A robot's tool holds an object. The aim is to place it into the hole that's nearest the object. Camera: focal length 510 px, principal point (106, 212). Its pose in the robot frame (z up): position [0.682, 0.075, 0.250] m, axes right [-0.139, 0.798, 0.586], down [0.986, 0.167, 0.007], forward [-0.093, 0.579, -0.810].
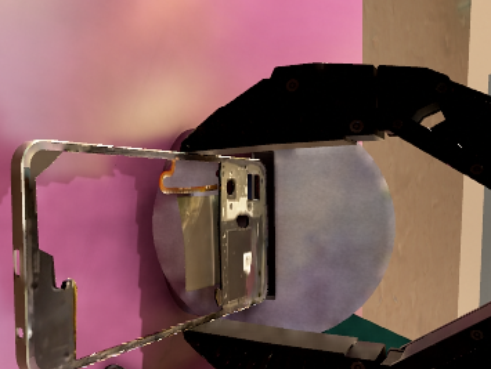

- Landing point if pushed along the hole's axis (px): (263, 230)
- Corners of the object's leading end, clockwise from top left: (256, 168), (267, 167), (268, 292), (258, 291)
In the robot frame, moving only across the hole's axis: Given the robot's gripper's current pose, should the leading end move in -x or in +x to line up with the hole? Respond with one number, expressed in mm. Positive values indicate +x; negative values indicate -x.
-2.5
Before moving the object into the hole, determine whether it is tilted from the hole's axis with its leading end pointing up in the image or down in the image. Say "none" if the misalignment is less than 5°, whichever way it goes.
none
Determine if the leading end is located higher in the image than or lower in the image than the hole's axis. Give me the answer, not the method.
Lower
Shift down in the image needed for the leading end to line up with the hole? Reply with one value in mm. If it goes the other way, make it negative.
-2.5
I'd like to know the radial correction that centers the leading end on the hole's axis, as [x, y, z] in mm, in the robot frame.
[-2.5, -0.3, 0.3]
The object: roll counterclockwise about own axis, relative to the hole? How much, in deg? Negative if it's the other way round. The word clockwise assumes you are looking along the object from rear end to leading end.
0
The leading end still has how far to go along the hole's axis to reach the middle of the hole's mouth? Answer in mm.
Hard to tell when looking along the axis: roughly 0 to 20 mm. A look from the side would help.
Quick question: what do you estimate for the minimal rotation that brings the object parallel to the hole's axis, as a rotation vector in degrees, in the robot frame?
[-20, -4, -1]
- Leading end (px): (262, 230)
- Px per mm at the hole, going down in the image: 1.8
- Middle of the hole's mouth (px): (263, 225)
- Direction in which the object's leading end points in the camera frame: [0.67, -0.03, 0.74]
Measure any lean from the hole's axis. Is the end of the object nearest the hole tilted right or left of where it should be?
right
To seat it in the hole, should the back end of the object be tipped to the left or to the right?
right
